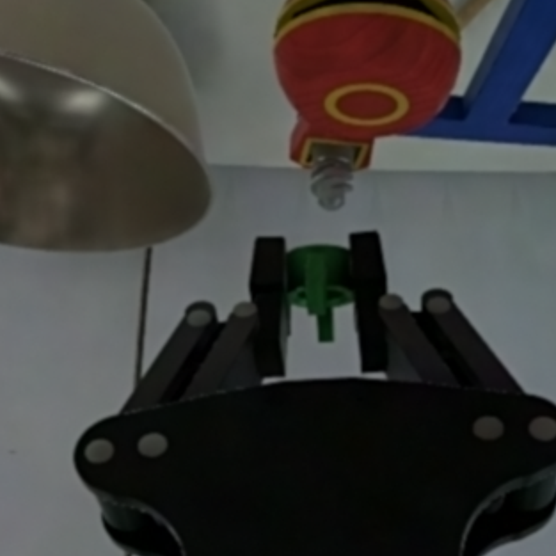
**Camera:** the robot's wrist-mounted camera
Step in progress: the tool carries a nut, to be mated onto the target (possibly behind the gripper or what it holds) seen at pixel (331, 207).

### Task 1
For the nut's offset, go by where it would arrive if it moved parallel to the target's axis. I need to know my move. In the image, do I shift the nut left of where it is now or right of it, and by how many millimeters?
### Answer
Right of it, 3 mm
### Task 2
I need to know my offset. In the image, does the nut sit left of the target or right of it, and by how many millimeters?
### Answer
Left of it, 3 mm
